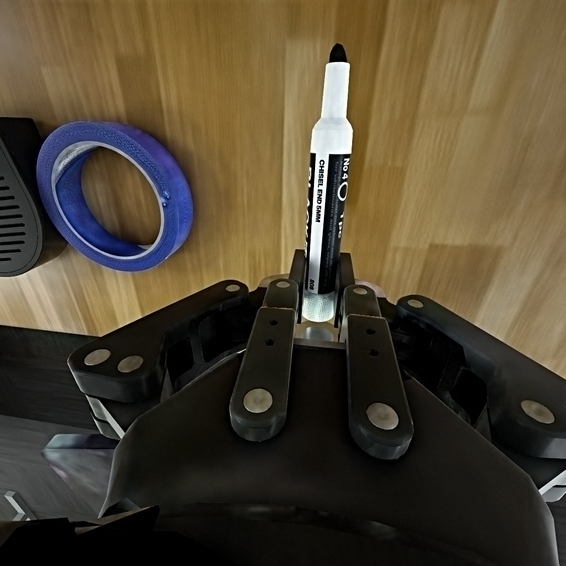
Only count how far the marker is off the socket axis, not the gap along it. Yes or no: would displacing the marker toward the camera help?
No
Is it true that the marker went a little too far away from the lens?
No
